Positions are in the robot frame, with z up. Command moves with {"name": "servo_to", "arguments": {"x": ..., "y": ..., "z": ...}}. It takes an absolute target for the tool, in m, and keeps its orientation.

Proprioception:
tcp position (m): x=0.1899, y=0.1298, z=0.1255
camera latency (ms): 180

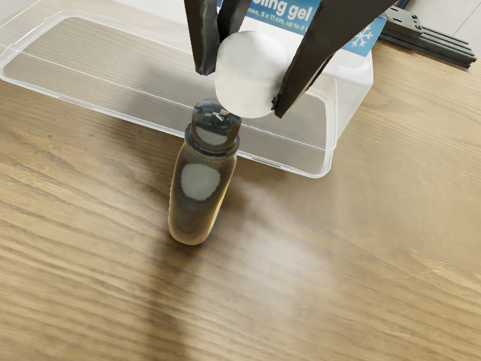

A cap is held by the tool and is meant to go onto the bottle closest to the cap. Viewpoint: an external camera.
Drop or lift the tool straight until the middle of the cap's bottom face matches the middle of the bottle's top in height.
{"name": "servo_to", "arguments": {"x": 0.1899, "y": 0.1298, "z": 0.1097}}
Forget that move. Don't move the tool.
{"name": "servo_to", "arguments": {"x": 0.1899, "y": 0.1298, "z": 0.1255}}
